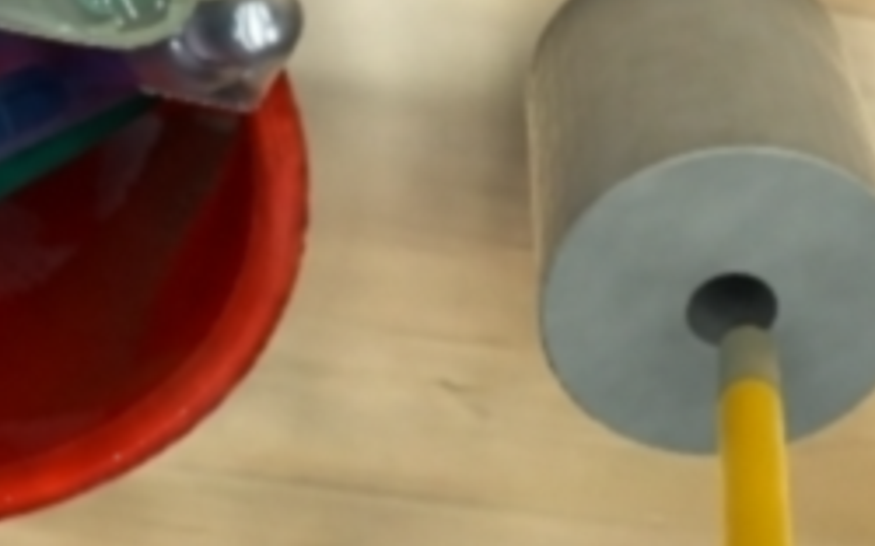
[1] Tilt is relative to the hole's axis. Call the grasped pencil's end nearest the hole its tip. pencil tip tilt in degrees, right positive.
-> 4
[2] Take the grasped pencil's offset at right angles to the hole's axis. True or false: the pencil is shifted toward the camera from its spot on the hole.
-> True
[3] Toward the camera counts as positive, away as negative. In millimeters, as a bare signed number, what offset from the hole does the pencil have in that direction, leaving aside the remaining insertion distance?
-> 3.7
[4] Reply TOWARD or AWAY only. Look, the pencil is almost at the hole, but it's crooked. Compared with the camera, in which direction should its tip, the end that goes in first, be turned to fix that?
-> TOWARD
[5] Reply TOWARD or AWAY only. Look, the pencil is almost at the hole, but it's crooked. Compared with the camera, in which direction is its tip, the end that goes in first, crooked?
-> AWAY
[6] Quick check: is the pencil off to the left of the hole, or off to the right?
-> It's off to the right.
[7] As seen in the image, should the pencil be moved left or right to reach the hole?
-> Left
